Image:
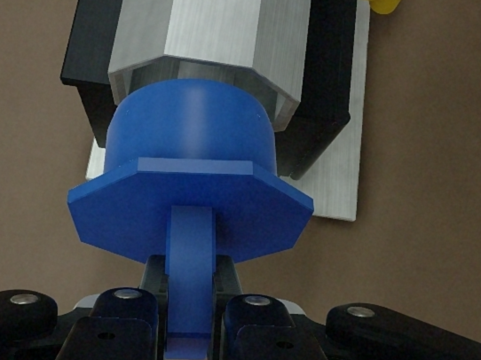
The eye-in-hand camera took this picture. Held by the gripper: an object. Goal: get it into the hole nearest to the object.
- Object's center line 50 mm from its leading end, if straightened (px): [163, 294]
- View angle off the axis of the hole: 67°
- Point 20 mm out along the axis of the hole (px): [192, 163]
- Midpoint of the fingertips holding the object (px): [188, 293]
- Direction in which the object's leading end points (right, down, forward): [0.01, -0.88, 0.47]
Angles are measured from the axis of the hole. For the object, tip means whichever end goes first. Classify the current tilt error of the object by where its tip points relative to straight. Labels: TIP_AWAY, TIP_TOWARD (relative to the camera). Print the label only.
TIP_AWAY
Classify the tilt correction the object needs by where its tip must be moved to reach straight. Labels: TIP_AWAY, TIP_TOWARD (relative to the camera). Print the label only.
TIP_TOWARD
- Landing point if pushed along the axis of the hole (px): [196, 91]
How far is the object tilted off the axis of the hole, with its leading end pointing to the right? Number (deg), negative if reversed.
-7
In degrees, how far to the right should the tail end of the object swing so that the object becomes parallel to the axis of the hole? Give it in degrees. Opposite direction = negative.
-7
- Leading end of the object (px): [191, 124]
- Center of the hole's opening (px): [201, 103]
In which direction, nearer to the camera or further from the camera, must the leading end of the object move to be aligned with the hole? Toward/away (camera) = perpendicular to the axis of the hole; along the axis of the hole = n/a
Further
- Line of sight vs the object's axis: 57°
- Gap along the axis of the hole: 11.0 mm
